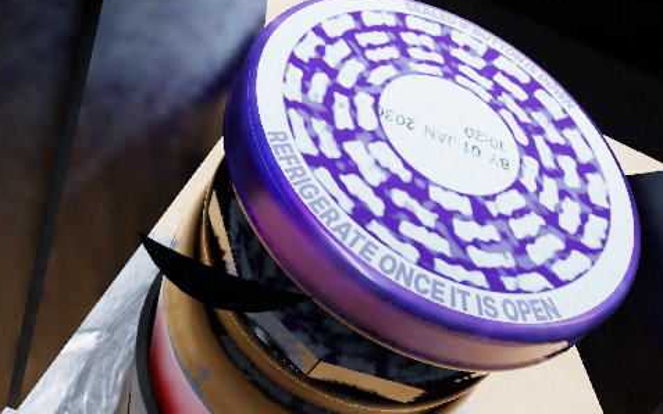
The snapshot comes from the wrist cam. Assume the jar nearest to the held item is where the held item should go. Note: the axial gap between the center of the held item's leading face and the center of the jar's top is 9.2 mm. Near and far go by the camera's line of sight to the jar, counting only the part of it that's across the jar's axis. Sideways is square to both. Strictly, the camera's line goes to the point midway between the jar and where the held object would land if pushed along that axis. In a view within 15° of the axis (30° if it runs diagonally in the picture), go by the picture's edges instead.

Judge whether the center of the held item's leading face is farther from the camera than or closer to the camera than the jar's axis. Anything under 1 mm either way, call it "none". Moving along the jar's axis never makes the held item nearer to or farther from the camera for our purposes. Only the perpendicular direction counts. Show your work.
Bottom at (425, 162), jar at (391, 202)
Gap along the axis ≈ 9.2 mm
Pushed straight on, it lands at (403, 191)
Its miss has a component of 15.4 px farther from the camera
Scale that way ≈ 4.39 px/mm
Offset = 15.4 / 4.39 = 3.5 mm
=> Farther
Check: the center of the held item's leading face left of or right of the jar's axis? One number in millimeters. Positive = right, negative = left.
0.5
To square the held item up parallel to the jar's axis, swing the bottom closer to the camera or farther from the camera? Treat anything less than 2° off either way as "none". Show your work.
Bottom at (425, 162)
10 mm back along its center line: (456, 122)
If it were straight, that would be at (453, 124)
The difference has a component of 3.2 px farther from the camera
At about 4.34 px/mm, that's 3.2 / 4.34 = 0.7 mm
Its back end leans asin(0.7 / 10) = 4° that way, so its bottom points closer to the camera
=> Farther
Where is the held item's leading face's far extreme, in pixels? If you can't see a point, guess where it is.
(488, 76)
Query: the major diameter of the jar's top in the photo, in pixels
362 px
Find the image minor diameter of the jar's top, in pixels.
276 px
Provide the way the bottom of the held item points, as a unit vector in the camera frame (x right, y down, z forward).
[-0.34, 0.63, 0.70]
